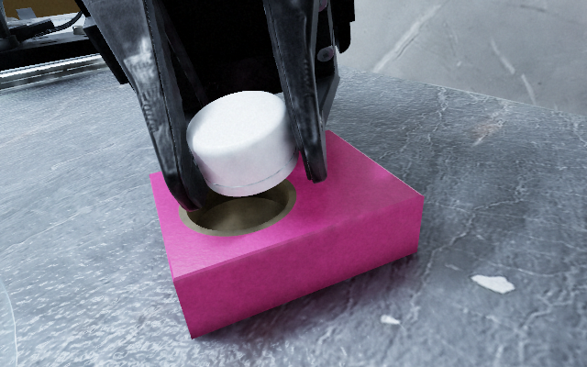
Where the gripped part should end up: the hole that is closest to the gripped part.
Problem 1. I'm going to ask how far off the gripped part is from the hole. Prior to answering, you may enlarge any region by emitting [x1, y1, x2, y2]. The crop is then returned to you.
[140, 40, 400, 300]
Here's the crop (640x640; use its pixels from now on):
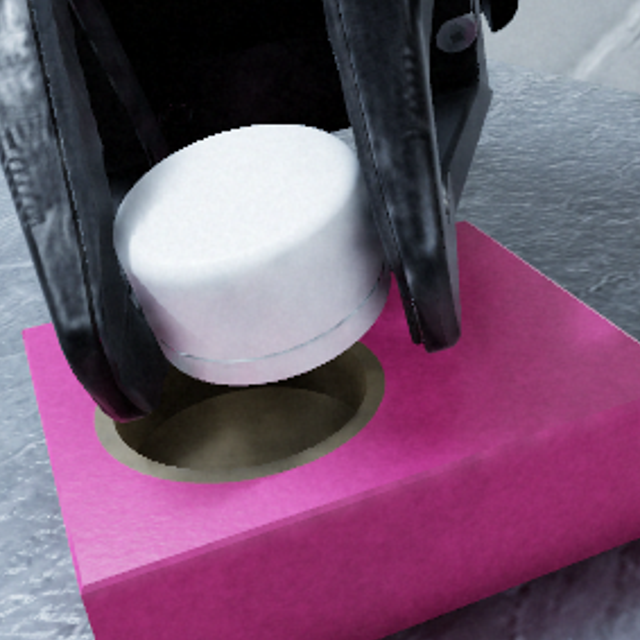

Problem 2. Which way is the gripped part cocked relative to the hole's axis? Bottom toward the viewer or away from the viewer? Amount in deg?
away, 11°

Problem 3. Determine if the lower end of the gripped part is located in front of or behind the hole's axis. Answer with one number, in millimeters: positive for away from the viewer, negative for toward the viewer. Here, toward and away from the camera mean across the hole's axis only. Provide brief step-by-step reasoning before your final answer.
Bottom at (273, 298), hole at (241, 391)
Gap along the axis ≈ 10.4 mm
Pushed straight in, it lands at (283, 369)
Its miss has a component of 14.8 px away from the viewer
Scale that way ≈ 4.14 px/mm
Offset = 14.8 / 4.14 = 3.6 mm
So: +3.6

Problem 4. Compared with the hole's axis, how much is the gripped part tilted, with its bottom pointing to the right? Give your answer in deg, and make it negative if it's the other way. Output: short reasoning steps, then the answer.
Bottom at (273, 298)
10 mm back along its center line: (249, 234)
If it were straight, that would be at (262, 223)
The difference has a component of 14.6 px to the left
At about 8.56 px/mm, that's 14.6 / 8.56 = 1.7 mm
Its rear end leans asin(1.7 / 10) = 10° that way, so its bottom points to the right
So: +10

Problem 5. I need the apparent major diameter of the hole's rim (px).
256 px

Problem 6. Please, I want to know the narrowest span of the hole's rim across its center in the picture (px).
137 px

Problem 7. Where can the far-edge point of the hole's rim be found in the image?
(234, 330)

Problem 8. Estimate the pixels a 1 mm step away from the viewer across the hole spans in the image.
4.3

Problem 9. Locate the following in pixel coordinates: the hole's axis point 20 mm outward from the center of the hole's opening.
(216, 245)

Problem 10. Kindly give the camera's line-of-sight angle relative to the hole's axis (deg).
58°

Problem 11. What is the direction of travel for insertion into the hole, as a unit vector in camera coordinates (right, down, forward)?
[0.07, 0.85, 0.52]

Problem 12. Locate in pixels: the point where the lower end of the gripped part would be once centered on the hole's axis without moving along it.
(228, 318)

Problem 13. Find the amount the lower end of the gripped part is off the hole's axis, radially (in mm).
6.7 mm
